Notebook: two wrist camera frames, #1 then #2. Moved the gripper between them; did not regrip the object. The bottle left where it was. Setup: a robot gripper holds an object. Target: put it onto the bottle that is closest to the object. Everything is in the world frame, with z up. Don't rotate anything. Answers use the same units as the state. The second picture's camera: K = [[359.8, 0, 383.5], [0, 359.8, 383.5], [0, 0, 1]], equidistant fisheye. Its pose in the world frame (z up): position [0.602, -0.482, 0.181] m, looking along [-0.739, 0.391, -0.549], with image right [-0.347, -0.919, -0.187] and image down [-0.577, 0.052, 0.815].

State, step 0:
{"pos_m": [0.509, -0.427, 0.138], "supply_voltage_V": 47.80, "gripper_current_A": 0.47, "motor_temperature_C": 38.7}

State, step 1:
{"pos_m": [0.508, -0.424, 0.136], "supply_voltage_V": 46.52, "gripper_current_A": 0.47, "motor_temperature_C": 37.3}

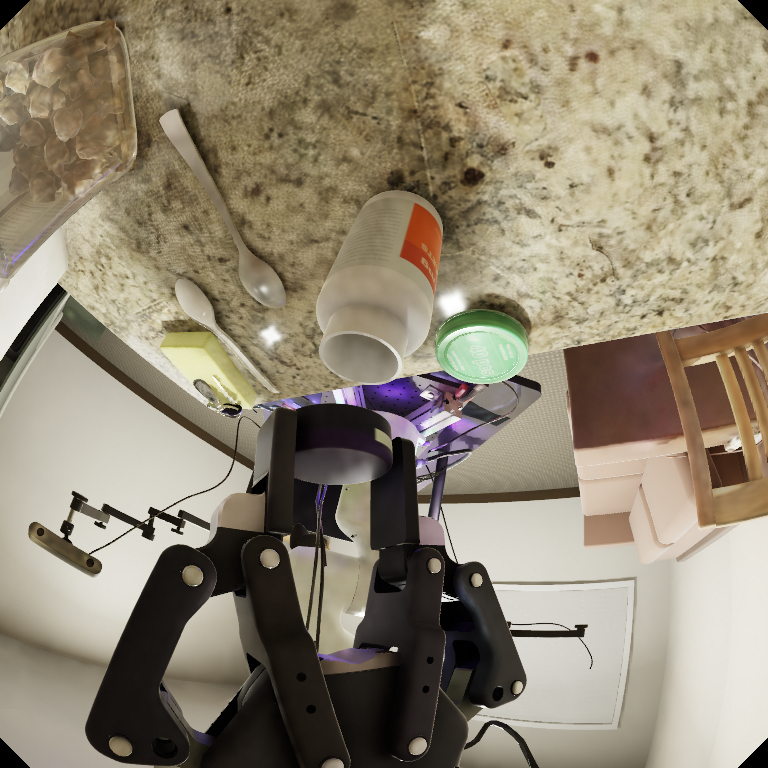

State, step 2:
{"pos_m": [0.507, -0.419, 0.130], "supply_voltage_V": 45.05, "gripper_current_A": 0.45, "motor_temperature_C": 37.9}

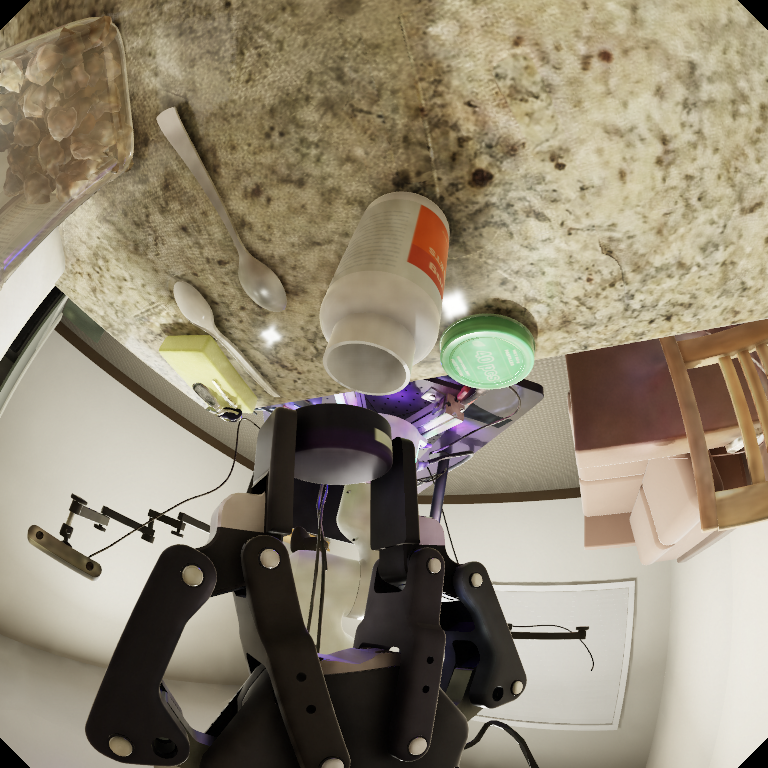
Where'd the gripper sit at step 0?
[0.509, -0.427, 0.138]
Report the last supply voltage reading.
45.05 V
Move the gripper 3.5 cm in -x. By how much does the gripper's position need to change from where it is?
[-0.035, 0.000, 0.000]
